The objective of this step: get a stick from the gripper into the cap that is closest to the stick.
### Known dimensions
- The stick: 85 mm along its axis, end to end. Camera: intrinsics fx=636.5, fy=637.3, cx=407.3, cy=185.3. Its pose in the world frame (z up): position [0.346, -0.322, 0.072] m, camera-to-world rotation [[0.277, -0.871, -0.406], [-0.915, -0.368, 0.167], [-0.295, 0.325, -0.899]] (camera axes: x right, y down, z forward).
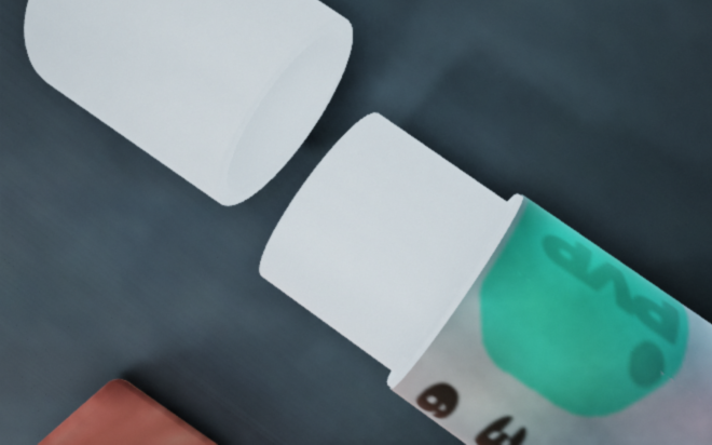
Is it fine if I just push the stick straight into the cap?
No. Shift the stick 4.9 mm toward the top of the picture and 1.9 mm to the far side. Then push it straight in.
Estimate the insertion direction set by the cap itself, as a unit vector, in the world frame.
[0.23, 0.97, 0.00]
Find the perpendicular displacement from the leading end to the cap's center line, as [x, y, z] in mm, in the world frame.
[3.3, -0.8, -4.0]
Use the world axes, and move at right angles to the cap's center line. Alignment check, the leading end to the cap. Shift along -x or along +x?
+x
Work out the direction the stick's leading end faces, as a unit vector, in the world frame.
[0.24, 0.97, -0.02]
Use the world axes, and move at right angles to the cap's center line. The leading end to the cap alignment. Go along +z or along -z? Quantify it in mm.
-z, 4.0 mm
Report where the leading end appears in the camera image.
(321, 194)
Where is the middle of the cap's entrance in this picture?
(290, 115)
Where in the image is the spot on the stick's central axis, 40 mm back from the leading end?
(652, 428)
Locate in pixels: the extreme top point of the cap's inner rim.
(344, 37)
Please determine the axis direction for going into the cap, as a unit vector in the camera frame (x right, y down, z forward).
[-0.83, -0.56, 0.07]
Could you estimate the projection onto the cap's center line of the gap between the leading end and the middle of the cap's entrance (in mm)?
7.9 mm
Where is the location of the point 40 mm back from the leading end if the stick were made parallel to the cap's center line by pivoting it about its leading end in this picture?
(653, 422)
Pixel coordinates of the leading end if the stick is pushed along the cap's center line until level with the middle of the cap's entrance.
(259, 151)
